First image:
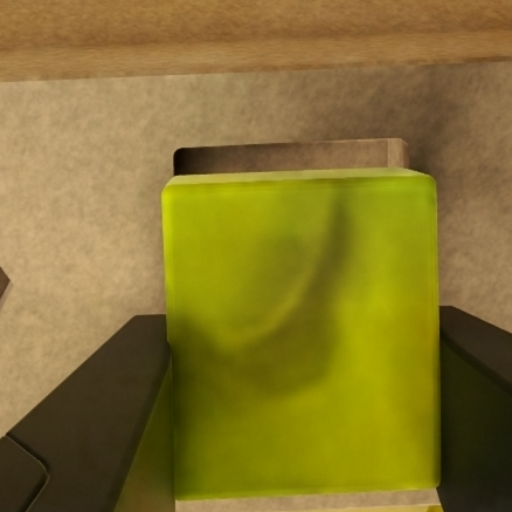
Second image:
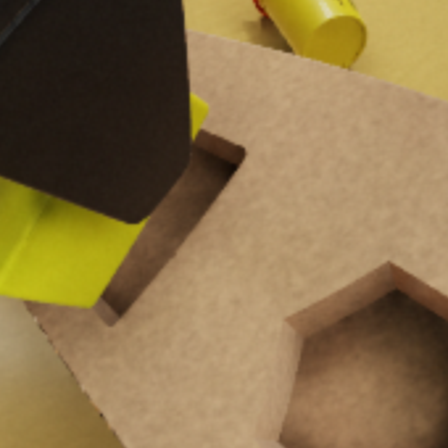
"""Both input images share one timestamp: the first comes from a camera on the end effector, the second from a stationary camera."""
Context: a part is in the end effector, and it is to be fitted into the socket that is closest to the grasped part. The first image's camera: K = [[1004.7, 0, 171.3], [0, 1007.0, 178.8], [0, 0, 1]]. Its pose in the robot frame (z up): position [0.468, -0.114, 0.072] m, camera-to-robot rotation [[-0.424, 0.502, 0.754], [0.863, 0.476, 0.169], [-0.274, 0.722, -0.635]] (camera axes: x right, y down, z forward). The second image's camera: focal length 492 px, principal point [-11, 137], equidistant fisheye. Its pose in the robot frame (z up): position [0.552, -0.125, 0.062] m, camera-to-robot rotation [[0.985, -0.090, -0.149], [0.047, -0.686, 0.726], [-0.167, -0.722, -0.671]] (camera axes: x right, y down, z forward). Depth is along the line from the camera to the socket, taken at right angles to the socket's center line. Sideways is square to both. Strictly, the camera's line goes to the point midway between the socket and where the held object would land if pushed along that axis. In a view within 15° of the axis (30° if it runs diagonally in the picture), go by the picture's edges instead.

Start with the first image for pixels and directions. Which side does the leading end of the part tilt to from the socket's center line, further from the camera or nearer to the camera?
Further

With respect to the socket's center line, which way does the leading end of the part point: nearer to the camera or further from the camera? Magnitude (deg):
Further, 11°
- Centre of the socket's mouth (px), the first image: [290, 272]
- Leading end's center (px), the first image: [288, 307]
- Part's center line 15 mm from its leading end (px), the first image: [306, 341]
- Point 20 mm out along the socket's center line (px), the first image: [318, 342]
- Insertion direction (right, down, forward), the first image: [-0.03, -0.28, 0.96]
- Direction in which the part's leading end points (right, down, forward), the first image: [0.00, -0.10, 1.00]
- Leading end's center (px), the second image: [101, 175]
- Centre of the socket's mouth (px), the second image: [129, 201]
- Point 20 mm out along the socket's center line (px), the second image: [52, 138]
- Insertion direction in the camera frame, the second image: [0.72, 0.53, 0.45]
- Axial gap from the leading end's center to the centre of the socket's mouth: 10 mm
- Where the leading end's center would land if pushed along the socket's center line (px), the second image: [136, 204]
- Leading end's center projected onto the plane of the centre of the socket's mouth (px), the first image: [277, 275]
